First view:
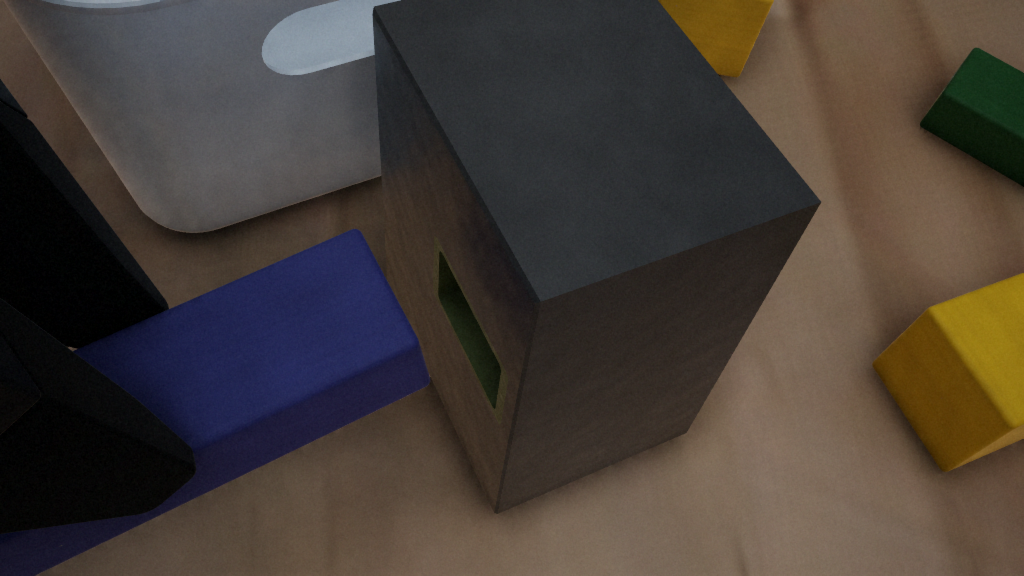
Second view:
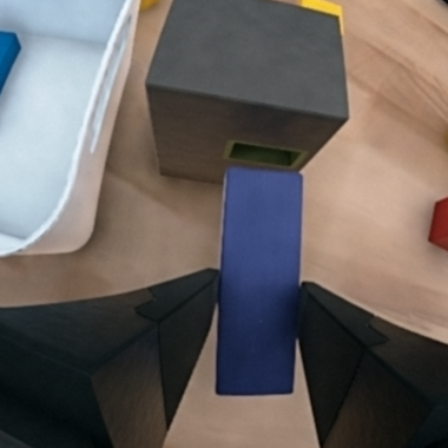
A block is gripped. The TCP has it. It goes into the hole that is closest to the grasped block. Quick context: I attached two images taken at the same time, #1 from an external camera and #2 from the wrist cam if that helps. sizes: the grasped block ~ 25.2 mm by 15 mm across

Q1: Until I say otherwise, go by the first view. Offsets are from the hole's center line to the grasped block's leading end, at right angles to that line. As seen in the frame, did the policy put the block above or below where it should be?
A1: Above

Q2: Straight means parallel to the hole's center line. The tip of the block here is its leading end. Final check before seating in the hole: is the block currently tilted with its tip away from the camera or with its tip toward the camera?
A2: It is tilted with its tip 6° toward the camera.

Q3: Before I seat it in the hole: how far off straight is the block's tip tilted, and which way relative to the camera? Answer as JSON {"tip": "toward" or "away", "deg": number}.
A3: {"tip": "toward", "deg": 6}

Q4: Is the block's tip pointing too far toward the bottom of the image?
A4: No

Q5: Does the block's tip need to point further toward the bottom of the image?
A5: Yes

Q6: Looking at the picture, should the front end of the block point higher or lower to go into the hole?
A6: lower

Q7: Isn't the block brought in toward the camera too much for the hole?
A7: Yes

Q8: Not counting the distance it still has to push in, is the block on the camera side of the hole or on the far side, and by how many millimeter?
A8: On the camera side, 9.0 mm.
